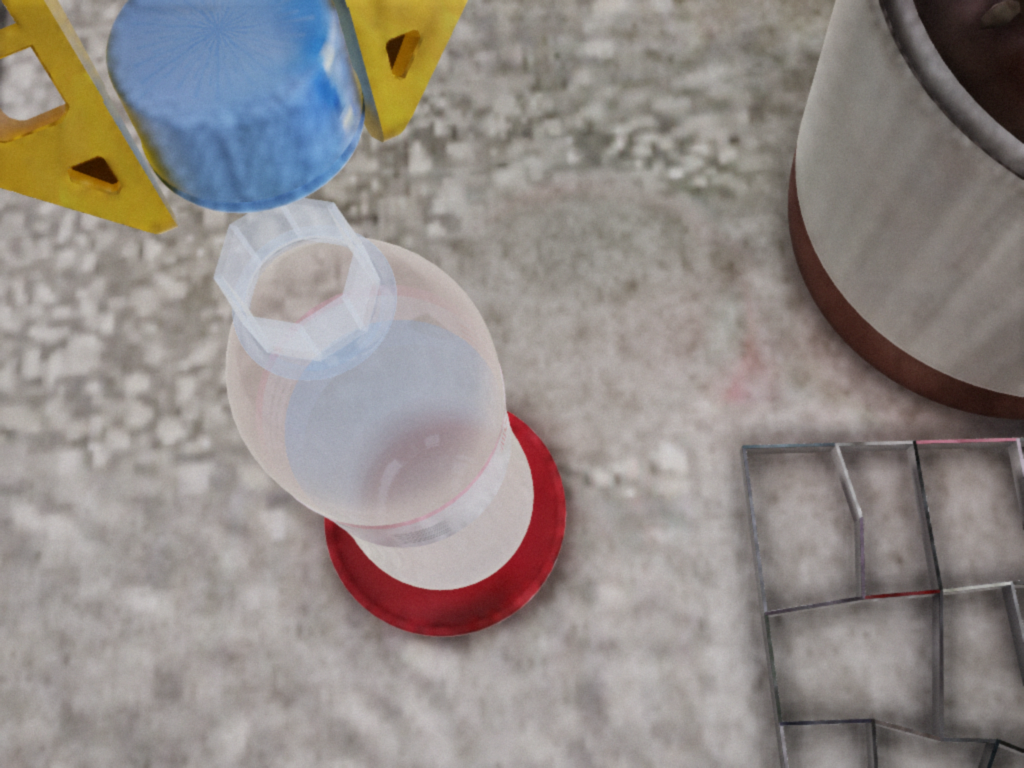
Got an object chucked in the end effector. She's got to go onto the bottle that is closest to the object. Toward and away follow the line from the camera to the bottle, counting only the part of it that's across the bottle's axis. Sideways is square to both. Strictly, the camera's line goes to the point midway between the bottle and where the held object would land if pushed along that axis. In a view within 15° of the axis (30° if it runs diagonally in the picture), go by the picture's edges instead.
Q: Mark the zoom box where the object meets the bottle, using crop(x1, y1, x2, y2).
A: crop(40, 0, 520, 480)
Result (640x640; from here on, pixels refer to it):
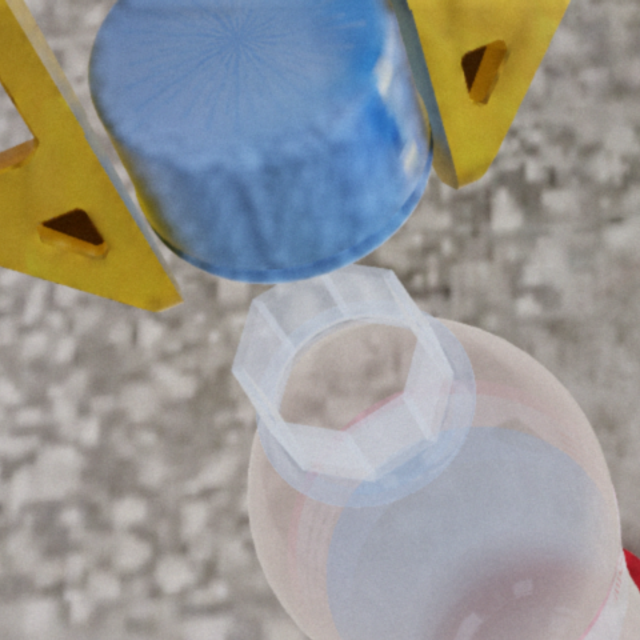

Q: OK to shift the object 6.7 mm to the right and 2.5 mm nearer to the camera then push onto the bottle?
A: Not yet. That move goes the wrong way. Tilt the object's rear end 6° to the left and 7° nearer to the camera, pivoting on its leading end. Move the object 6.7 mm to the left and 2.5 mm nearer to the camera. Then slide it straight on.

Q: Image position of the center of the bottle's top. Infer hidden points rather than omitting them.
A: [330, 347]

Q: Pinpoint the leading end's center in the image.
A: [289, 167]

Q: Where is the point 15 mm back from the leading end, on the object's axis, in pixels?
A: [250, 68]

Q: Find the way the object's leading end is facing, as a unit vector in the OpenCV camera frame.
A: [0.06, 0.46, 0.89]

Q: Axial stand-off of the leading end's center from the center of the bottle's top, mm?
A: 35.0 mm

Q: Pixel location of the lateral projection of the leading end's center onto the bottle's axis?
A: [245, 214]

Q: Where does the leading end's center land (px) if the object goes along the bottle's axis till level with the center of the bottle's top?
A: [366, 307]
